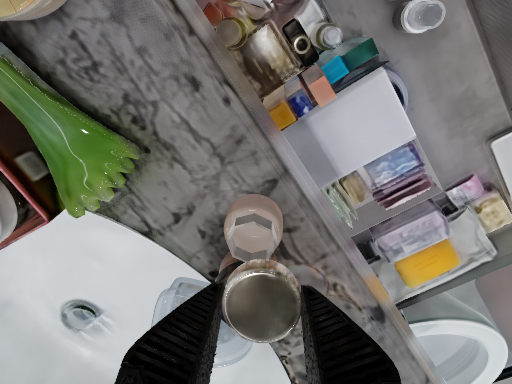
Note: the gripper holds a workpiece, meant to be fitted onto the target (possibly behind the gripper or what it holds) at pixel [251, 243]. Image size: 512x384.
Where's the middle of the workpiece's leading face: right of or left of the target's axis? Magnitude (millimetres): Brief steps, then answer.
Leading end at (262,293), target at (251,243)
Gap along the axis ≈ 40.2 mm
Pushed straight on, it lands at (265,244)
Its miss has a component of 13.8 px right
Scale that way ≈ 1.77 px/mm
Offset = 13.8 / 1.77 = 7.8 mm
Answer: right, 7.8 mm
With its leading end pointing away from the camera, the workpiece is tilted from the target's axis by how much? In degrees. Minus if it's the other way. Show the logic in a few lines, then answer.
Leading end at (262,293)
10 mm back along its center line: (261,304)
If it were straight, that would be at (261,309)
The difference has a component of 4.7 px closer to the camera
At about 1.77 px/mm, that's 4.7 / 1.77 = 2.7 mm
Its back end leans asin(2.7 / 10) = 16° that way, so its leading end points farther from the camera
Answer: 16
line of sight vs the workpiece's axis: 26 degrees
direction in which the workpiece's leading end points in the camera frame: [0.04, -0.17, 0.98]
